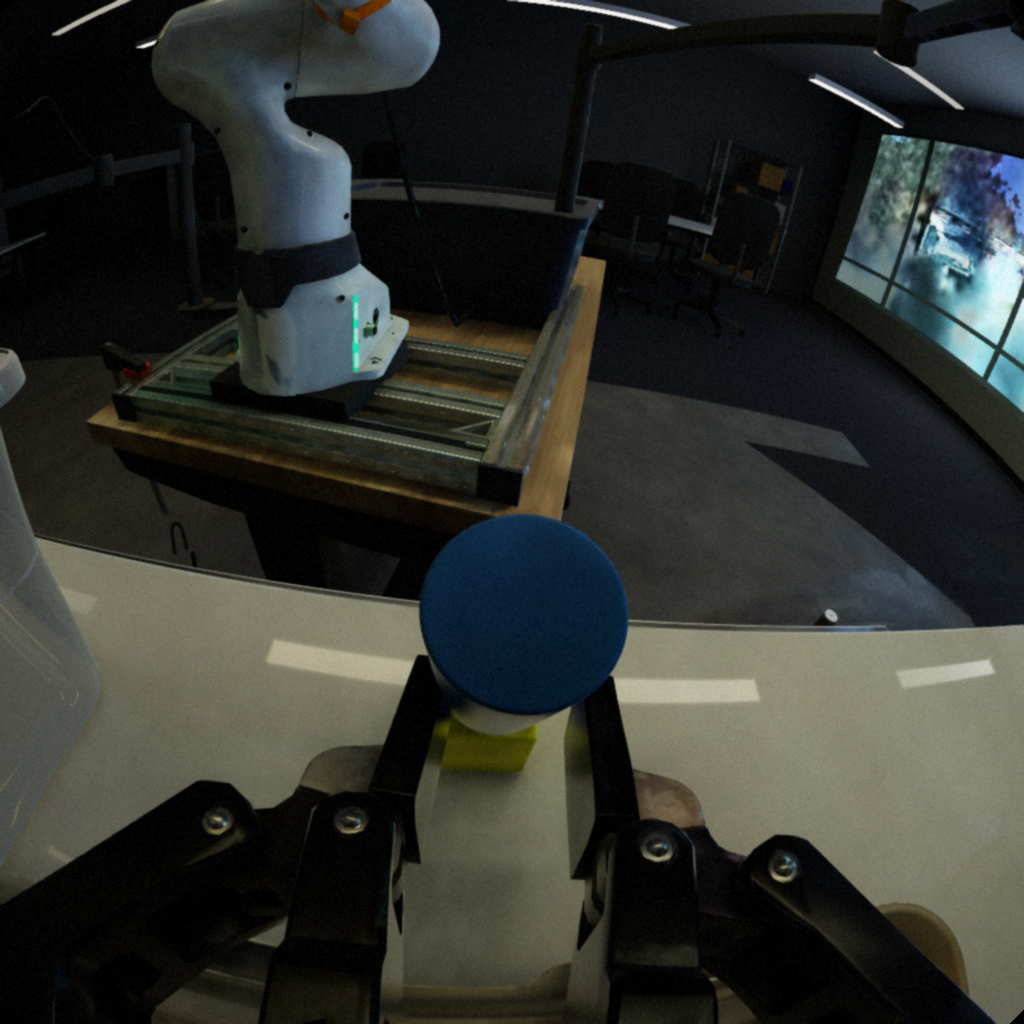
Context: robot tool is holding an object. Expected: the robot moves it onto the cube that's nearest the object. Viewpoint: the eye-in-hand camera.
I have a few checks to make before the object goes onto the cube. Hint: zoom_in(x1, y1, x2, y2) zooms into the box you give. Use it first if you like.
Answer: zoom_in(220, 420, 720, 920)
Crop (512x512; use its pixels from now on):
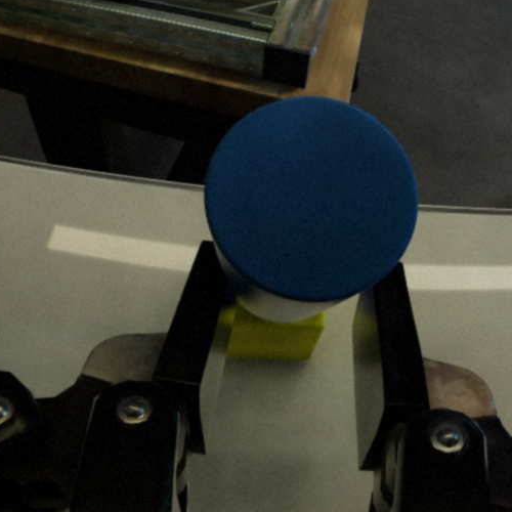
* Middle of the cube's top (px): [268, 276]
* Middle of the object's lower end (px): [284, 263]
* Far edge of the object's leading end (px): [295, 207]
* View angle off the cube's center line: 28.1°
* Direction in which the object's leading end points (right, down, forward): [-0.10, 0.47, 0.88]
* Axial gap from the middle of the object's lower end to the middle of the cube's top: 6 mm
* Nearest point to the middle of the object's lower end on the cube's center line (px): [270, 265]
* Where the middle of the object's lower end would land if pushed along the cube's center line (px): [282, 274]
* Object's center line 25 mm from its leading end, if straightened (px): [295, 205]
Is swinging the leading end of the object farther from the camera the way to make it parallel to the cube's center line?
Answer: No
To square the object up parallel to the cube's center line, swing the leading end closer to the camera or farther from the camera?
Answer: Closer
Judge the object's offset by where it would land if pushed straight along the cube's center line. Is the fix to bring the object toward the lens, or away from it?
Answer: Toward the lens, 1 mm.
